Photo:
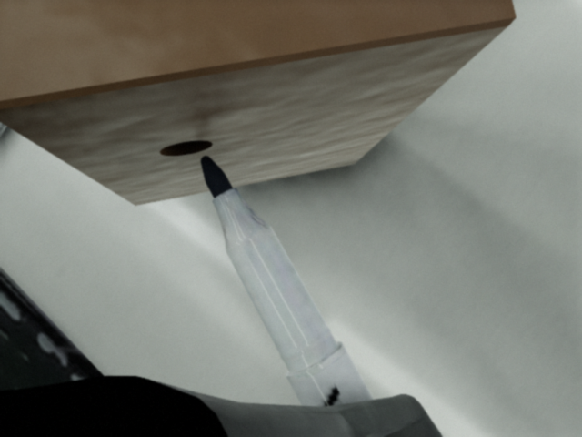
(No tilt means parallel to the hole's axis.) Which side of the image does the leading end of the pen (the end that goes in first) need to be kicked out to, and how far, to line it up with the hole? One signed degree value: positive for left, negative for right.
-17°
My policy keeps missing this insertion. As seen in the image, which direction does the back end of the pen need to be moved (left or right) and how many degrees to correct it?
Left, 17 degrees
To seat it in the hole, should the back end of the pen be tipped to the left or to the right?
left
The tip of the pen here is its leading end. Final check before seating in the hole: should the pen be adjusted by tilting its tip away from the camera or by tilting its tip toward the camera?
It should be adjusted by tilting its tip 3° toward the camera.
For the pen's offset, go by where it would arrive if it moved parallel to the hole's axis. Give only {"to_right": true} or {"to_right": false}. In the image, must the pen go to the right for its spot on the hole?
{"to_right": false}
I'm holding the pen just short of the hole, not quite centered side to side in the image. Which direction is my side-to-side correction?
Leftward.
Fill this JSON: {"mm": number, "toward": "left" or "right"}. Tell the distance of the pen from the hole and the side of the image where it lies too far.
{"mm": 2.4, "toward": "right"}
